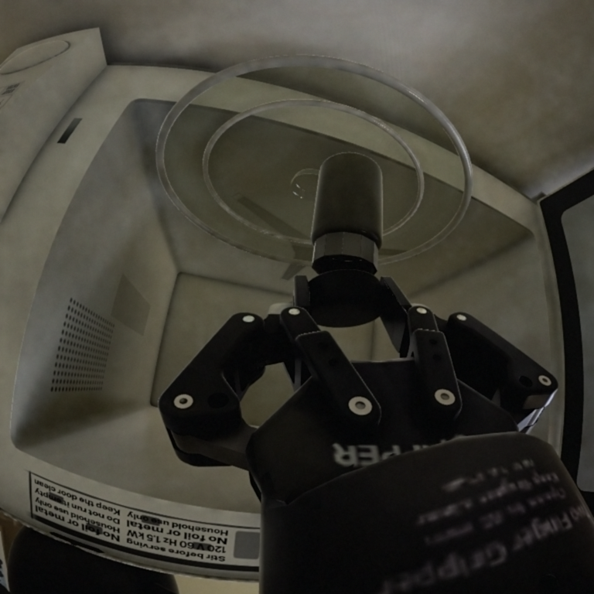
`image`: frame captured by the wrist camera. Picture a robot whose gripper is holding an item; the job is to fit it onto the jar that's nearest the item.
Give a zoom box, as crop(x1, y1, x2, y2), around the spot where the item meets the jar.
crop(280, 200, 420, 340)
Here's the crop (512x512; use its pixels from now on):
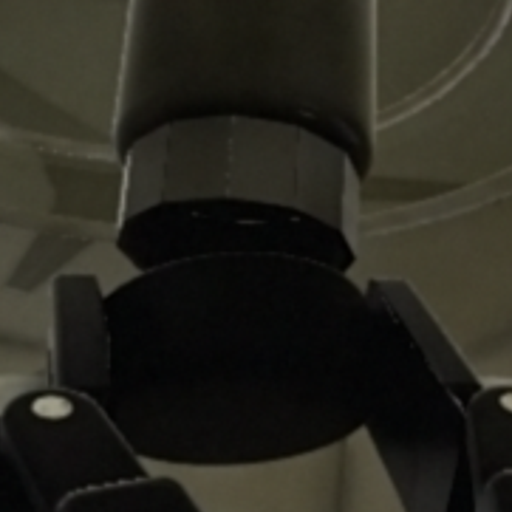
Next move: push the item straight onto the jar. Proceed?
No. Tilt the item's tail end 9° to the left and 6° away from the viewer, pivoting on its leading end. Shift the item 4 mm toward the viewer. Then guide it straight on.
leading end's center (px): [229, 317]
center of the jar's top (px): [235, 252]
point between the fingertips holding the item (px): [226, 341]
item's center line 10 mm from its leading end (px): [234, 377]
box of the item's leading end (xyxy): [90, 246, 367, 374]
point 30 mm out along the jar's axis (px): [217, 441]
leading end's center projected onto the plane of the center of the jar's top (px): [234, 262]
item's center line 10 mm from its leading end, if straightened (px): [223, 379]
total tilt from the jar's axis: 11°
